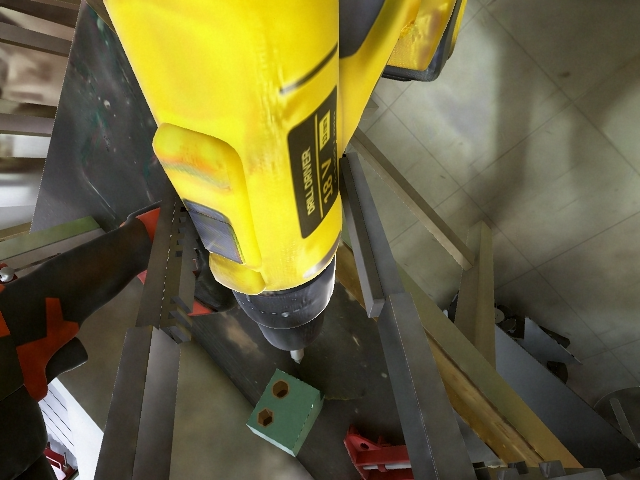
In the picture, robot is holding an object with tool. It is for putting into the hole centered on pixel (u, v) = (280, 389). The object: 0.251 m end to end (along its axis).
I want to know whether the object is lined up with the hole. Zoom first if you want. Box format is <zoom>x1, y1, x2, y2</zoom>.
<zoom>260, 330, 360, 430</zoom>
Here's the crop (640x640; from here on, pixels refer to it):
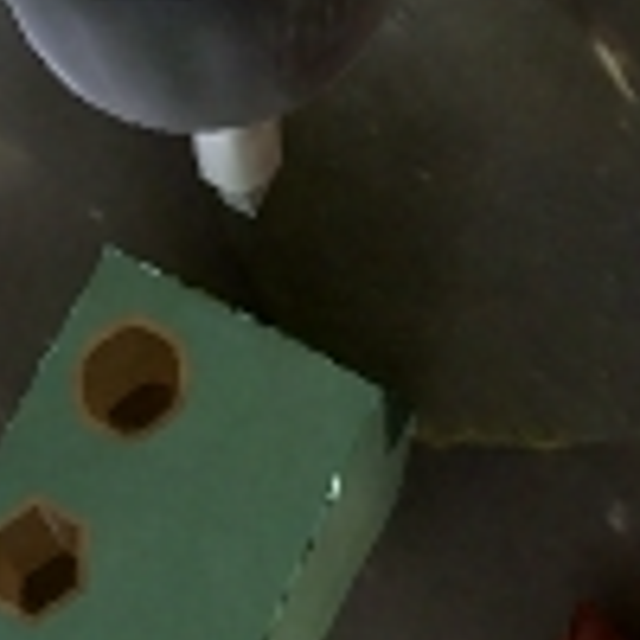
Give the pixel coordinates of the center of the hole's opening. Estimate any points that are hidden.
[130, 378]
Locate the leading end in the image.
[250, 208]
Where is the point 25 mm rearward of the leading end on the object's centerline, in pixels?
[234, 131]
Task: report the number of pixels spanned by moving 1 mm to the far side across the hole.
7.3
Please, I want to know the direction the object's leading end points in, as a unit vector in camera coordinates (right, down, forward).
[0.02, 0.63, 0.78]
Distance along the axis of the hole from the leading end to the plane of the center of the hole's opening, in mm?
Can't tell exactly at this size: roughly 51 to 85 mm. A closer look would help.
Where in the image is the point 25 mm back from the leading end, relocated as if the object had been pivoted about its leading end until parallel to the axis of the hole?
[236, 132]
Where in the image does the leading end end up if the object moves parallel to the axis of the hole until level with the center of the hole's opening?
[275, 350]
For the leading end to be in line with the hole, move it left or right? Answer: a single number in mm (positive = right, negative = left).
-20
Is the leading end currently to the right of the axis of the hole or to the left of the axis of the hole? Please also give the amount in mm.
20 mm right
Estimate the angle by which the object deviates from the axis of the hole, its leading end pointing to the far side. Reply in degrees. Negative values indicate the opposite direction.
0
